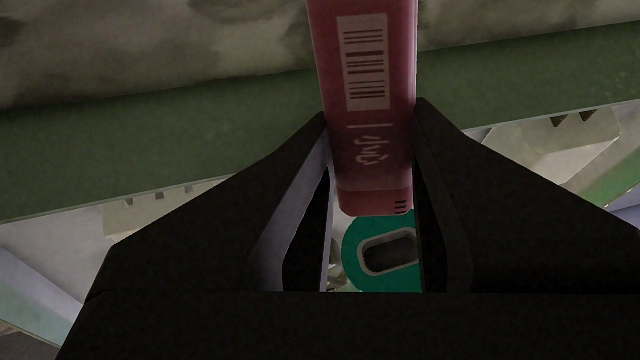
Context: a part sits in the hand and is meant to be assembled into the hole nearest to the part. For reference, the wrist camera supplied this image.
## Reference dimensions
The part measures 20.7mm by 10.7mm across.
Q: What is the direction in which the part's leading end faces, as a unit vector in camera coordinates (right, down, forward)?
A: [0.12, 0.59, 0.80]

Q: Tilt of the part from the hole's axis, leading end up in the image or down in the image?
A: down

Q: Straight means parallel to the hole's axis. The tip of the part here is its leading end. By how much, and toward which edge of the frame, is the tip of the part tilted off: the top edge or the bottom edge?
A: 16° toward the bottom edge

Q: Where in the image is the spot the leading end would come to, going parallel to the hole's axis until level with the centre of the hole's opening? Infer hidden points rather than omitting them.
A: (383, 265)

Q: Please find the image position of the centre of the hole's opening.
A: (390, 251)

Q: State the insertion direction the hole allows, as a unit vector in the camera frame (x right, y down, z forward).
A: [0.13, 0.36, 0.93]

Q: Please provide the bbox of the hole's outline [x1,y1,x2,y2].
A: [361, 230, 420, 272]

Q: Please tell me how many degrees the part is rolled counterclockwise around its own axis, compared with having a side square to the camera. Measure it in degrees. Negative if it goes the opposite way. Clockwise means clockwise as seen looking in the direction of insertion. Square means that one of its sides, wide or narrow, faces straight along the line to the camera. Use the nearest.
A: -2

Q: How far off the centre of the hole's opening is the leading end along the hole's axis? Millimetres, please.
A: Hard to tell from nearly end-on: about 68 to 93 mm. A look from the side would settle it.

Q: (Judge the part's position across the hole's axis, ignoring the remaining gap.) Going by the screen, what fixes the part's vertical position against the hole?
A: Bring it higher

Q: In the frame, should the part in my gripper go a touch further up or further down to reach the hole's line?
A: up

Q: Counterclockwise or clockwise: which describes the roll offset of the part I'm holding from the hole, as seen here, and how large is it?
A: Clockwise, 16°.

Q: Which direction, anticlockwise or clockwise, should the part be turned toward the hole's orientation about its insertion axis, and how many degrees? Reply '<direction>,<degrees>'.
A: anticlockwise,16

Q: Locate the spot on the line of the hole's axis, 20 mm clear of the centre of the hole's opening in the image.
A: (390, 238)

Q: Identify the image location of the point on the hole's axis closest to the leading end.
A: (387, 183)

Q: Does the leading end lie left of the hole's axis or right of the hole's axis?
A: left

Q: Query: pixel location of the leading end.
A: (376, 204)

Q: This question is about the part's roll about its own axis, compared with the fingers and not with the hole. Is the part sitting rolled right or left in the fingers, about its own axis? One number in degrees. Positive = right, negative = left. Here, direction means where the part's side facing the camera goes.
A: 2
